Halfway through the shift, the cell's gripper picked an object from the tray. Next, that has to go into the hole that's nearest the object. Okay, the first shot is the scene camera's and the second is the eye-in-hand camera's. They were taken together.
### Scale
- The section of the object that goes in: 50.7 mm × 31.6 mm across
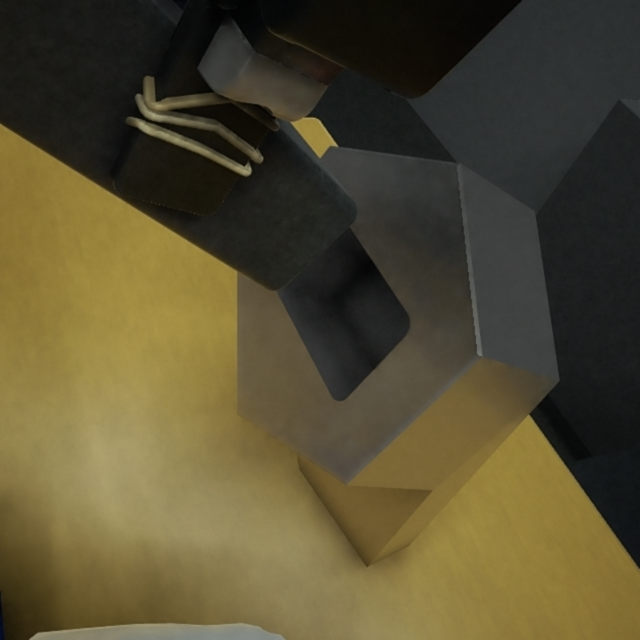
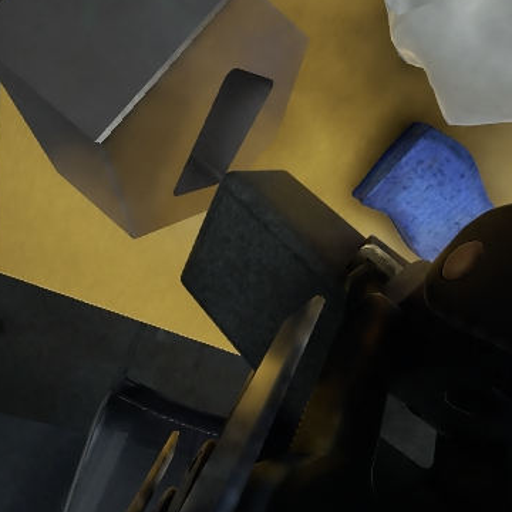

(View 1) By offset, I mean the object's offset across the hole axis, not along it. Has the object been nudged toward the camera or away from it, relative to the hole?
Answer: Away from it

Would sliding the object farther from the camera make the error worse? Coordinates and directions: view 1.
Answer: Yes

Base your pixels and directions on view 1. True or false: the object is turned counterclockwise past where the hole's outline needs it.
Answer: True

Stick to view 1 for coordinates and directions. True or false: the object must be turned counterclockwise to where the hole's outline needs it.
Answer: False

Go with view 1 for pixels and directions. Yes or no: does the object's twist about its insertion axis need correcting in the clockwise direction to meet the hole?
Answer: Yes

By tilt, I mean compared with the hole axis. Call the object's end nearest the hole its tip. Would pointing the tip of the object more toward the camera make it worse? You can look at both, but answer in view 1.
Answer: No

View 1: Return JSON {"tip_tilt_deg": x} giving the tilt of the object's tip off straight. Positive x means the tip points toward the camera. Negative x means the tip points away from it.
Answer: {"tip_tilt_deg": -10}

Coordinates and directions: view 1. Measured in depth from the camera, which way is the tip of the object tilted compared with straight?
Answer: Away from the camera

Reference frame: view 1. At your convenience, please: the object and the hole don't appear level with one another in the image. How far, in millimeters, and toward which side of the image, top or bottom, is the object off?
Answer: Toward the top, 20.6 mm

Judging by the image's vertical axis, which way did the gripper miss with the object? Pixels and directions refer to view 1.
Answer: Up

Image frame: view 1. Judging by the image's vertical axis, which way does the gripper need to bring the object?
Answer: Down

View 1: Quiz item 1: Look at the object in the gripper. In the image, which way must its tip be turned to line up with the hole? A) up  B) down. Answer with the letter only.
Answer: A

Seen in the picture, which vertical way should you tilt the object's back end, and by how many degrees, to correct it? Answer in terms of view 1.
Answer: Down, 10°

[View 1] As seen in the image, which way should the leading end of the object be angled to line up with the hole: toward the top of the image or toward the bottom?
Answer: top
